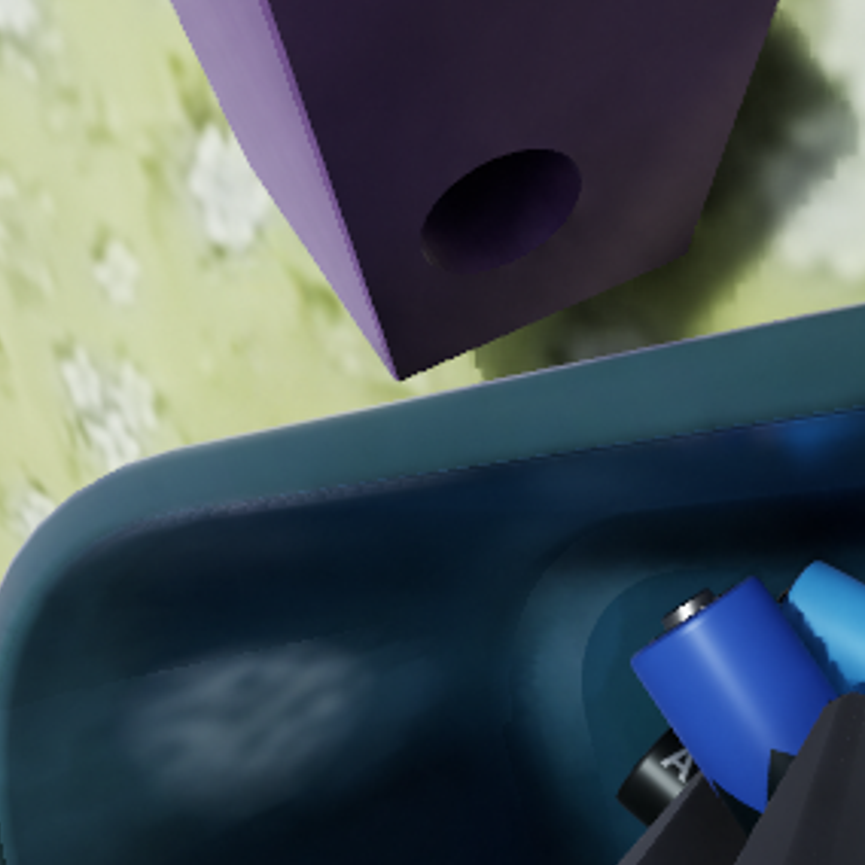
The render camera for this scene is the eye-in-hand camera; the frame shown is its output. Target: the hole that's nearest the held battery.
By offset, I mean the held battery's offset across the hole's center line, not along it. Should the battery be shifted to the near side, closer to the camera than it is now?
Yes
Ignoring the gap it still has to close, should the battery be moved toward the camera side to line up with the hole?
Yes
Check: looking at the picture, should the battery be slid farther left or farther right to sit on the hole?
Farther right
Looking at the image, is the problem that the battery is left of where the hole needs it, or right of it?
It's left of it.
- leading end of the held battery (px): (683, 602)
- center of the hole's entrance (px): (504, 215)
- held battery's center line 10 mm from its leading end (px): (745, 693)
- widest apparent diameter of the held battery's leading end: 142 px
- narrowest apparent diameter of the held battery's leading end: 2 px
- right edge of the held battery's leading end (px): (741, 563)
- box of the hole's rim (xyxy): [420, 149, 581, 273]
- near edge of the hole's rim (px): (477, 166)
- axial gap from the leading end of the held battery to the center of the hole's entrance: 35.8 mm
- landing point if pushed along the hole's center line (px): (462, 275)
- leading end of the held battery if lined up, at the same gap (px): (739, 564)
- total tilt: 0°
